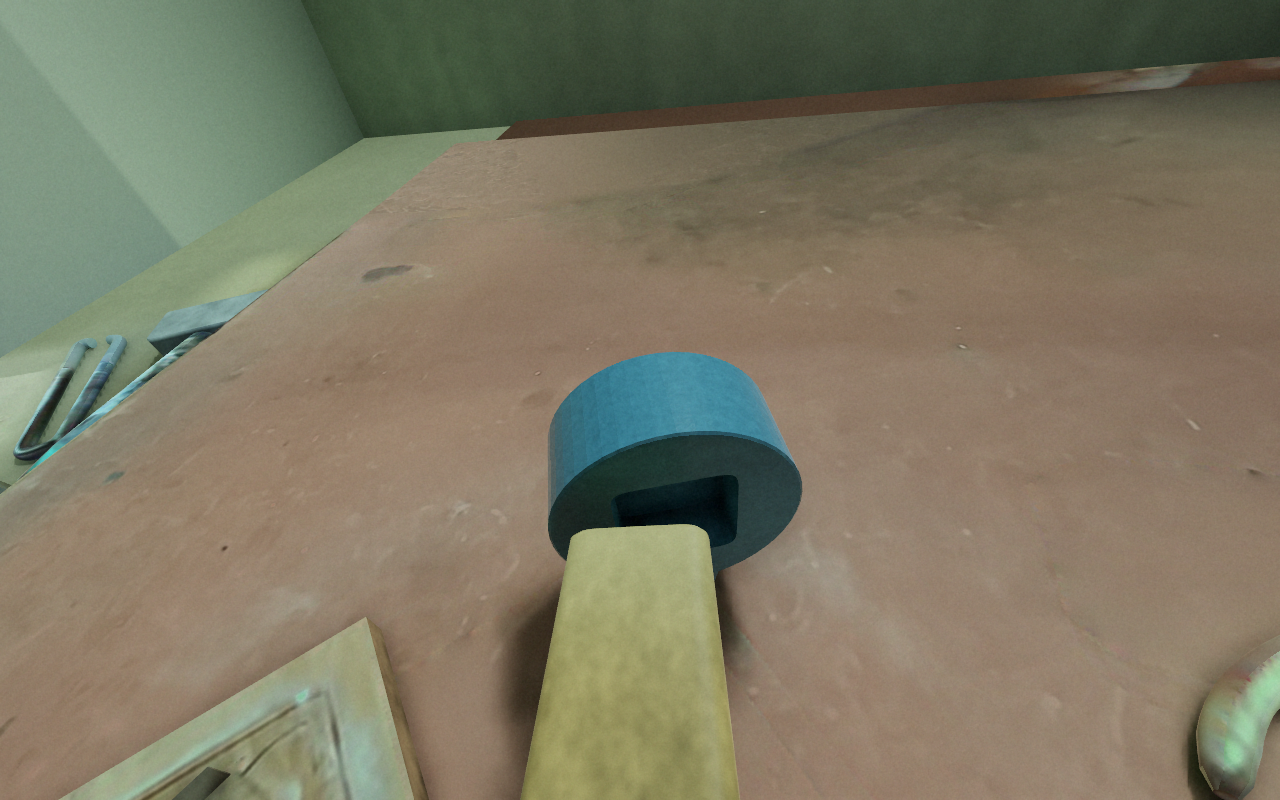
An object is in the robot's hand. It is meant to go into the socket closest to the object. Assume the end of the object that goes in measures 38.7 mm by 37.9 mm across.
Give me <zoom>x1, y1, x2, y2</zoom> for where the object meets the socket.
<zoom>400, 350, 850, 800</zoom>
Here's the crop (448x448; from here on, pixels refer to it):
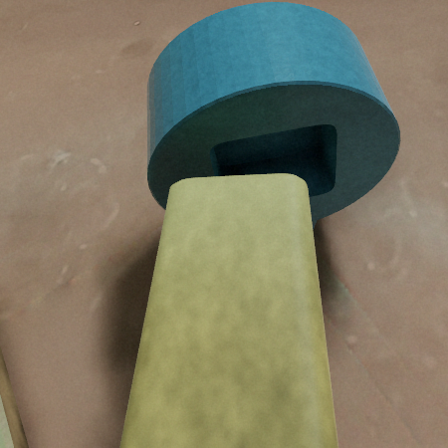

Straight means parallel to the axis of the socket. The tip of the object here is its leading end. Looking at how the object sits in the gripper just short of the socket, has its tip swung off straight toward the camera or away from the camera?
Its tip has swung 4° away from the camera.

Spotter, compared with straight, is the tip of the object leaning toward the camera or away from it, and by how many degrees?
Away from the camera, 4°

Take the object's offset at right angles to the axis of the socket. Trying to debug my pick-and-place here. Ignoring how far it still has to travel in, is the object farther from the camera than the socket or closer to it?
Closer

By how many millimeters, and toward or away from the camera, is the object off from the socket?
7.7 mm toward the camera.

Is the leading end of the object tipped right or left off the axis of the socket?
Right

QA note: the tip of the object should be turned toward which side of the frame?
Left

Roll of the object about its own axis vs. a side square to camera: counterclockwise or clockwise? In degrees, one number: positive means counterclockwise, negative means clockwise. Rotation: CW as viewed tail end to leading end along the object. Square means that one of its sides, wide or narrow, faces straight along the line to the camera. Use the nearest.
8
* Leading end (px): x=244, y=210
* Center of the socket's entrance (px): x=276, y=170
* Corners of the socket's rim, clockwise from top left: x=206, y=145, x=337, y=120, x=335, y=192, x=224, y=213
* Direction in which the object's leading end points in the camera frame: [0.03, -0.65, 0.76]
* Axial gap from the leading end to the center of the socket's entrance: 15.6 mm
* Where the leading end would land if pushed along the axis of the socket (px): x=236, y=164
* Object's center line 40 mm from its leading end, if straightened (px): x=269, y=369
